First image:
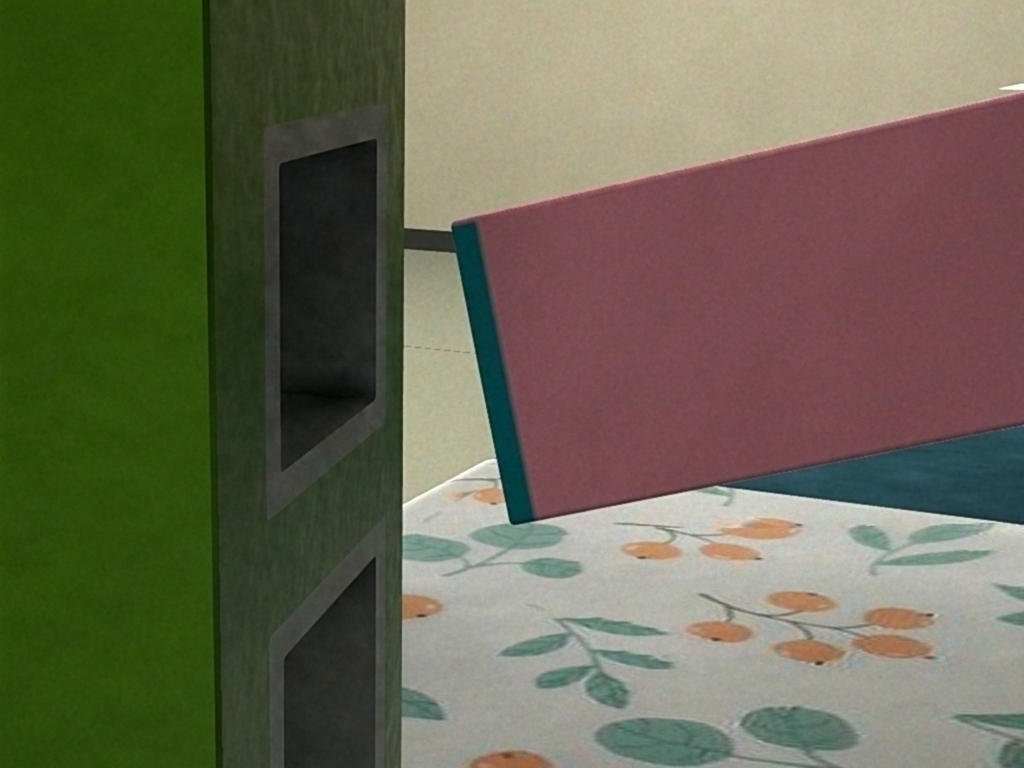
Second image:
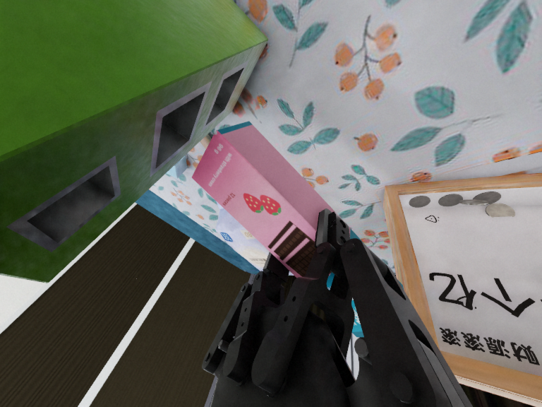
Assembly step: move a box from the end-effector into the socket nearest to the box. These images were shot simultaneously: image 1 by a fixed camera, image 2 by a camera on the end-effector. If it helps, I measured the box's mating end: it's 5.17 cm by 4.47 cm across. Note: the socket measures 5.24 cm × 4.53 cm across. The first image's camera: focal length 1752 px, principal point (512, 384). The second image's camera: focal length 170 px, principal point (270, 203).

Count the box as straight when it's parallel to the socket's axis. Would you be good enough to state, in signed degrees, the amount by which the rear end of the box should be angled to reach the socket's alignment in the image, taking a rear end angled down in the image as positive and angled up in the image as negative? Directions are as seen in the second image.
-9°
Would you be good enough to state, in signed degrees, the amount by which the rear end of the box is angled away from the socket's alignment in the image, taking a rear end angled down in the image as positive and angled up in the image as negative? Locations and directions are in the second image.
+9°
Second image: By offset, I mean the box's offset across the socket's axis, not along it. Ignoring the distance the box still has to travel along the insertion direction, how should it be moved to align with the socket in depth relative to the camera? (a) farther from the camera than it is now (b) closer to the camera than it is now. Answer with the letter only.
b
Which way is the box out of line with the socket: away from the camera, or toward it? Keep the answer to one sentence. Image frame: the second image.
It is out of line away from the camera.
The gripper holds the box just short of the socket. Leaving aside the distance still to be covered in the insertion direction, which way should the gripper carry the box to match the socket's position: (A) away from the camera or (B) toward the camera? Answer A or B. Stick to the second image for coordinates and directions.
B
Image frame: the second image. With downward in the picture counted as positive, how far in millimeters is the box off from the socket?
-8.1 mm
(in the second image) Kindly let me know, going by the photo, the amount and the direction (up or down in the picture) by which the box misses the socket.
Up, 8.1 mm
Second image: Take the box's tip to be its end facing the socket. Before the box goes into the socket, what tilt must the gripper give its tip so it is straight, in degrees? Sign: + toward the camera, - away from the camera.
+12°
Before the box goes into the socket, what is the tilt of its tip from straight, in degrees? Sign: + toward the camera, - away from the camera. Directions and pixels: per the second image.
-12°
